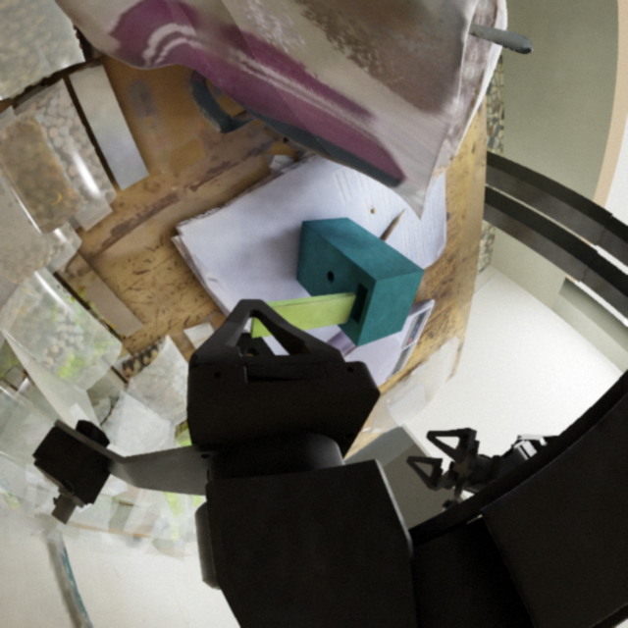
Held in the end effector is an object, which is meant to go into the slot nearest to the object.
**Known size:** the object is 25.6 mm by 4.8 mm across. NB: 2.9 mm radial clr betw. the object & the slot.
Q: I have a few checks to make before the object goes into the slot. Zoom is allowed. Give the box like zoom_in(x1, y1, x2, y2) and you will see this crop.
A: zoom_in(250, 250, 420, 420)
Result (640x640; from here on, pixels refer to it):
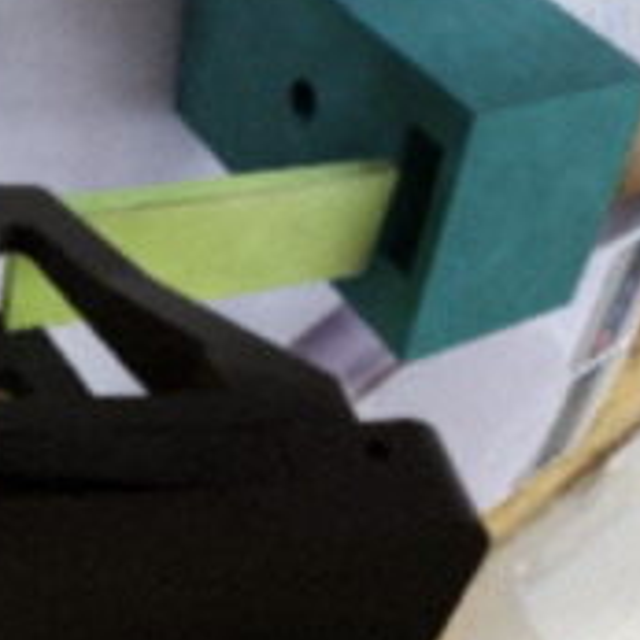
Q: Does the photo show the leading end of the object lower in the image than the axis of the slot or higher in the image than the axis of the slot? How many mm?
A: Lower, 1.0 mm
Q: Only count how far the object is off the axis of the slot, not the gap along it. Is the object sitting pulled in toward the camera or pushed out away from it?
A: Pushed out away from the camera, 9.5 mm.
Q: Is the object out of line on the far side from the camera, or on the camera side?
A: On the far side from the camera, 9.5 mm.
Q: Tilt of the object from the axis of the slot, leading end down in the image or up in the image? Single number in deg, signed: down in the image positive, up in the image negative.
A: +5
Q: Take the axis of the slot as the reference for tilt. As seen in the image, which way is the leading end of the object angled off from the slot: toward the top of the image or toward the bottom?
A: bottom
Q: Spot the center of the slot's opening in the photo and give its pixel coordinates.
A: (409, 202)
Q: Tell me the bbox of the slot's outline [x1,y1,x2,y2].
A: [377, 120, 444, 280]
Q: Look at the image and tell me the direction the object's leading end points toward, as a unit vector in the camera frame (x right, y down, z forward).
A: [0.87, -0.13, 0.48]
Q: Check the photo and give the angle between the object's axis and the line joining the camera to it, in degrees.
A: 54°
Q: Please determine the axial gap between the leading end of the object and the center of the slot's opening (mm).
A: 2.2 mm
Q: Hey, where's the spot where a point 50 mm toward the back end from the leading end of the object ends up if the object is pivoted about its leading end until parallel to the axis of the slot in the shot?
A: (150, 276)
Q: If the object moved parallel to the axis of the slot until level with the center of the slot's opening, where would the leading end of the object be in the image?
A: (383, 214)
